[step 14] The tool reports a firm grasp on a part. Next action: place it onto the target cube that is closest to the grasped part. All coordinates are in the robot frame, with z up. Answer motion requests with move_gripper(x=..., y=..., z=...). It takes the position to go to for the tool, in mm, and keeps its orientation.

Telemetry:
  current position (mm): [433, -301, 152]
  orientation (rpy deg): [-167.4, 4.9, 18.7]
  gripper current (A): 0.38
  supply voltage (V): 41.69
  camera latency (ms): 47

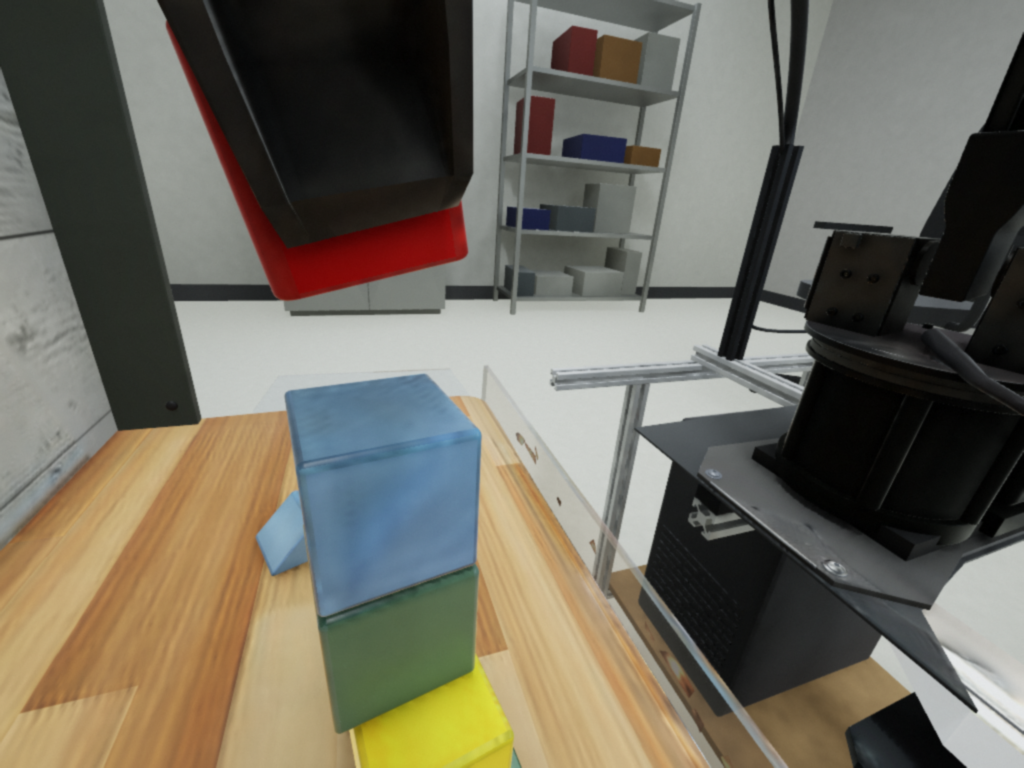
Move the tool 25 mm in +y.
move_gripper(x=433, y=-276, z=152)
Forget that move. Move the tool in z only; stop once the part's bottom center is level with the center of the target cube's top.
move_gripper(x=433, y=-301, z=127)
